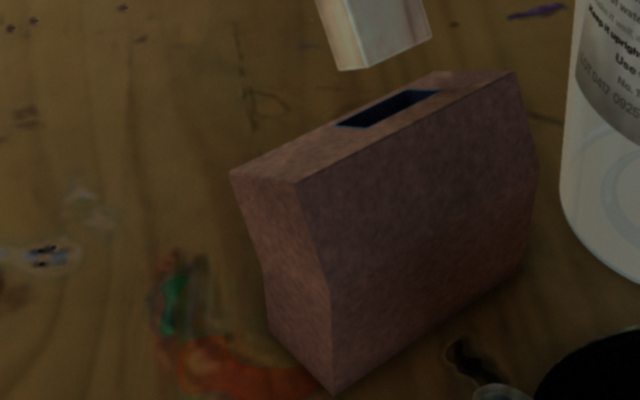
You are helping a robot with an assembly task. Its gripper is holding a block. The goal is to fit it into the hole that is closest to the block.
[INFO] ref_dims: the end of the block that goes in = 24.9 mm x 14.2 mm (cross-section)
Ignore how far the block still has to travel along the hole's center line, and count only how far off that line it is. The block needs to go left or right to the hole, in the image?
Left

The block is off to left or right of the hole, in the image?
Right

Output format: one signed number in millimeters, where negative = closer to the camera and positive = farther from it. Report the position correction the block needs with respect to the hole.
-3

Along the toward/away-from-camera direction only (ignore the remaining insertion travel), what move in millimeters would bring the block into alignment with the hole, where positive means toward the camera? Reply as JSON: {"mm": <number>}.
{"mm": 3}

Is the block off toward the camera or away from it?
away

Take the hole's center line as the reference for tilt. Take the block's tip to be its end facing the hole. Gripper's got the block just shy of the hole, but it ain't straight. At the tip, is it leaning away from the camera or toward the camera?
Toward

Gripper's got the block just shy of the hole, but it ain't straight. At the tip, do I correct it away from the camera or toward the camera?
Away
